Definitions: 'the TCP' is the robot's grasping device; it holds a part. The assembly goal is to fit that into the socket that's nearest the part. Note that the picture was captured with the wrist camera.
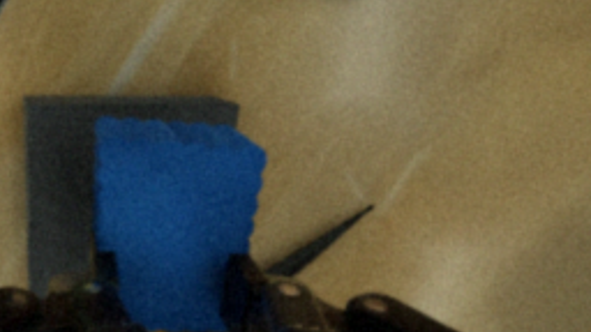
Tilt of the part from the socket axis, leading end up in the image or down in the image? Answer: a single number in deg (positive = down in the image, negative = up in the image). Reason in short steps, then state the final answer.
Leading end at [157, 208]
20 mm back along its center line: [166, 231]
If it were straight, that would be at [177, 230]
The difference has a component of 0.3 px down in the image
At about 2.94 px/mm, that's 0.3 / 2.94 = 0.1 mm
Its tail end leans asin(0.1 / 20) = 0° that way
Answer: 0
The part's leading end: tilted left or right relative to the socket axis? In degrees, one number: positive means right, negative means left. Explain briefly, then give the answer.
Leading end at [157, 208]
20 mm back along its center line: [166, 231]
If it were straight, that would be at [177, 230]
The difference has a component of 10.7 px left
At about 3.05 px/mm, that's 10.7 / 3.05 = 3.5 mm
Its tail end leans asin(3.5 / 20) = 10° that way, so its leading end points right
Answer: 10
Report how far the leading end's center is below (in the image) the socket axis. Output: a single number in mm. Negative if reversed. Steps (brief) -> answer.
Leading end at [157, 208], socket at [147, 215]
Gap along the axis ≈ 29.3 mm
Pushed straight in, it lands at [134, 183]
Its miss has a component of 33.6 px up in the image
Scale that way ≈ 2.27 px/mm
Offset = 33.6 / 2.27 = 14.8 mm
Answer: -14.8
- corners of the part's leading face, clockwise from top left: [95, 116], [236, 119], [210, 286], [89, 284]
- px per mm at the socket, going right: 2.3
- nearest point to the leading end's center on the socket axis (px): [171, 244]
